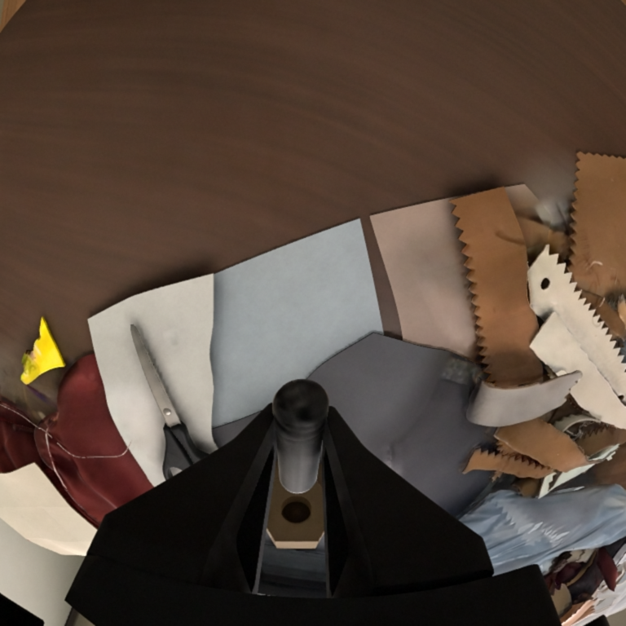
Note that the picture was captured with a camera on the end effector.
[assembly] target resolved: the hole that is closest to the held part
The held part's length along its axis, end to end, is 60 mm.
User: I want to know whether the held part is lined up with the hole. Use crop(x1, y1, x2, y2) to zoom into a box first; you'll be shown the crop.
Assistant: crop(210, 380, 420, 590)
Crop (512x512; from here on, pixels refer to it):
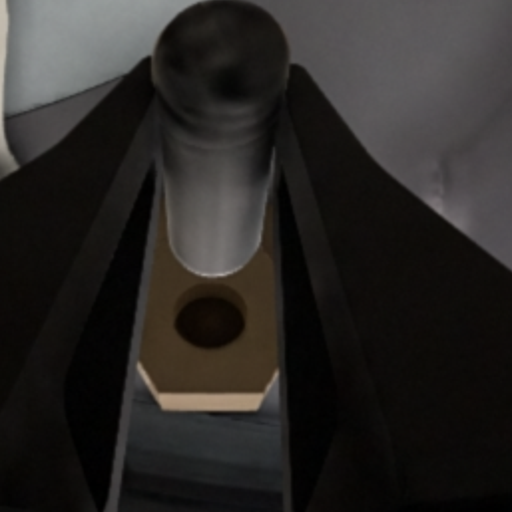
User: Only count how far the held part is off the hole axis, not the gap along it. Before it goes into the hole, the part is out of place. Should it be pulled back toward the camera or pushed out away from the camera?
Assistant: Pushed out
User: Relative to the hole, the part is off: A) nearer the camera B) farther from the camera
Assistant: A
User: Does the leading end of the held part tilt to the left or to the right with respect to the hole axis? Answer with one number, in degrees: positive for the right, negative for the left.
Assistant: 1
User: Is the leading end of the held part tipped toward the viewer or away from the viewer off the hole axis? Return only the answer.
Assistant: toward
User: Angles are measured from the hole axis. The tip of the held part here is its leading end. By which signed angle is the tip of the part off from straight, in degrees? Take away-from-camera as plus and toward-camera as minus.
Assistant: -4°
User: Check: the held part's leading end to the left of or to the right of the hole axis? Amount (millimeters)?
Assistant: 0 mm
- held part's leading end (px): (213, 244)
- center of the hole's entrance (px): (210, 314)
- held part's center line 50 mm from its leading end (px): (216, 86)
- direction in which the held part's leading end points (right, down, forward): [-0.05, 0.81, 0.58]
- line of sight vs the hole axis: 16°
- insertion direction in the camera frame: [-0.06, 0.78, 0.63]
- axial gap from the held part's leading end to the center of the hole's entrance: 64 mm
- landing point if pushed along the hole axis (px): (208, 331)
